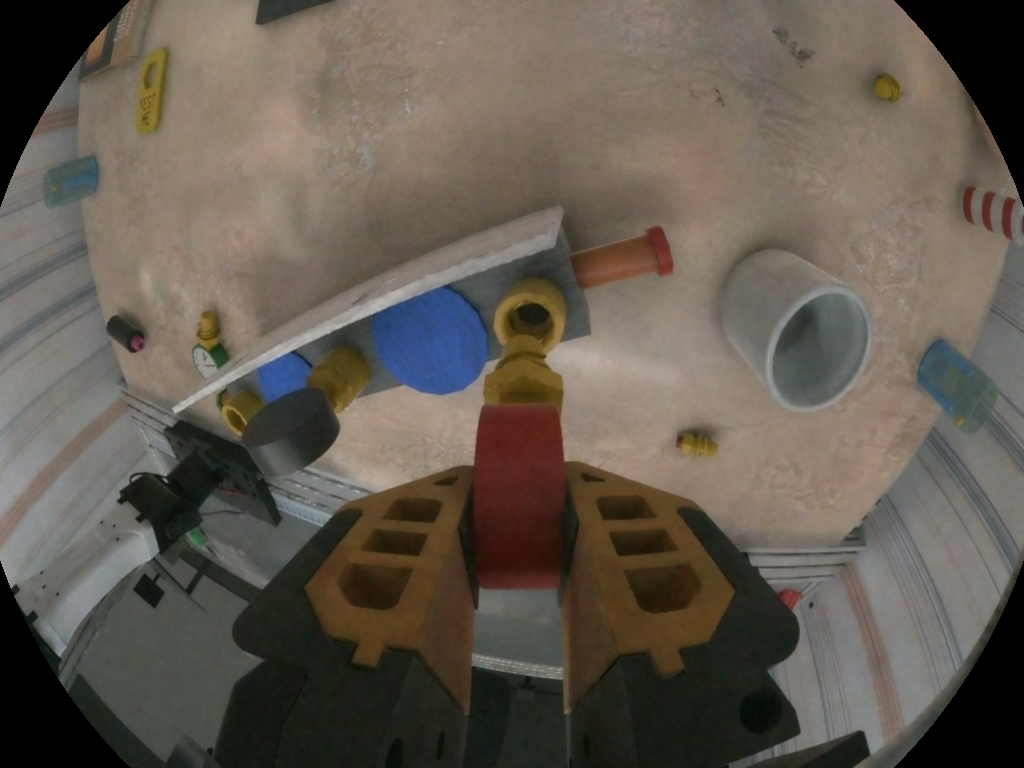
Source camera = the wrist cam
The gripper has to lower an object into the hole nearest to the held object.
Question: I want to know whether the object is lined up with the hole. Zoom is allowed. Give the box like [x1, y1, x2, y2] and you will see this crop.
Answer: [430, 250, 640, 460]
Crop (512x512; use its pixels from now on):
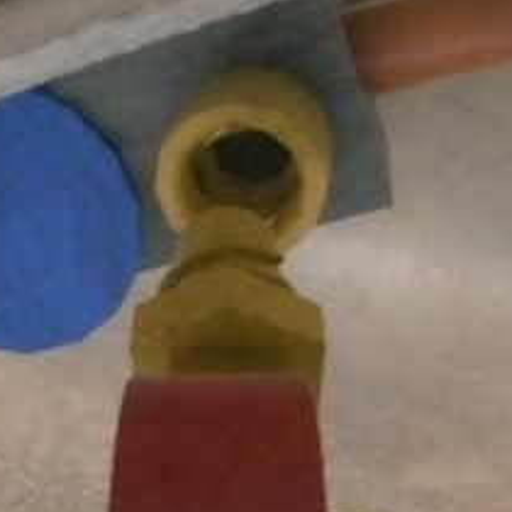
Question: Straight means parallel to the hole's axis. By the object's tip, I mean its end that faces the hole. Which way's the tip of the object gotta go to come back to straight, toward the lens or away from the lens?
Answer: Away
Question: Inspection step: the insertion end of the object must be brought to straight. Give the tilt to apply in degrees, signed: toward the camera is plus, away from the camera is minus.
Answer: -10°
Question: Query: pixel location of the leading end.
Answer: (227, 241)
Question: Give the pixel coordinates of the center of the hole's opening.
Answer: (239, 185)
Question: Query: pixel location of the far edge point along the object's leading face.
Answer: (215, 276)
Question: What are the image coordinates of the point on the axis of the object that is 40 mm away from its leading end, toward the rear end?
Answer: (228, 453)
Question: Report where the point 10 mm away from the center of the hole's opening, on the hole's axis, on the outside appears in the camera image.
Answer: (232, 210)
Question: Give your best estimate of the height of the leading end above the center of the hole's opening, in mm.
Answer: 21 mm
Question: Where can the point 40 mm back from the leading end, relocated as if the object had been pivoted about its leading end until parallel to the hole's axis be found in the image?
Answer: (180, 400)
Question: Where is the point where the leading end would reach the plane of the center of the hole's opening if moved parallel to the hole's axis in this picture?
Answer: (242, 186)
